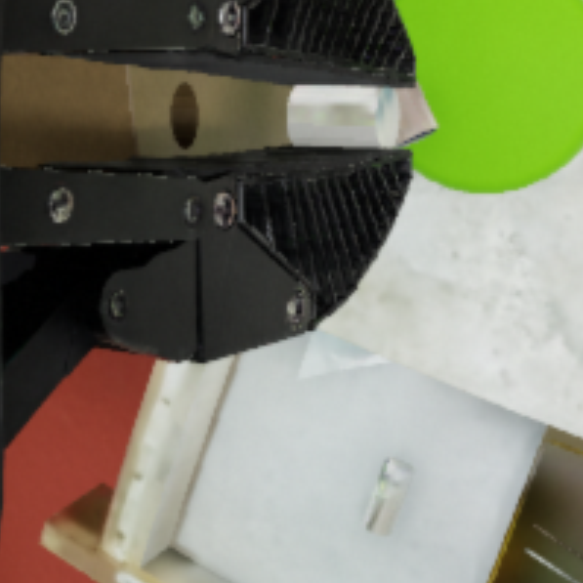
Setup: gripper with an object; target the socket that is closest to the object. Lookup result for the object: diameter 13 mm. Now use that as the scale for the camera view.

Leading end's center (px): (299, 116)
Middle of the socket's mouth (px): (184, 115)
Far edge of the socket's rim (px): (198, 115)
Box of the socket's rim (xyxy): [170, 82, 198, 149]
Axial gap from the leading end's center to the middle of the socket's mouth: 26 mm
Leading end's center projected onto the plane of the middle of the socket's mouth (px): (179, 119)
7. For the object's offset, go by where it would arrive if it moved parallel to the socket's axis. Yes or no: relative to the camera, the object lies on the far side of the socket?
No
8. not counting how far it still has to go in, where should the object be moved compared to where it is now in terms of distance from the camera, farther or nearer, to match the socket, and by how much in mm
farther, 3 mm
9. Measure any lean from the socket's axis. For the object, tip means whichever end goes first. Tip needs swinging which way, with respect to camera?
Toward the camera.
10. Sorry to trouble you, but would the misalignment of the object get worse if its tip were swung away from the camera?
Yes
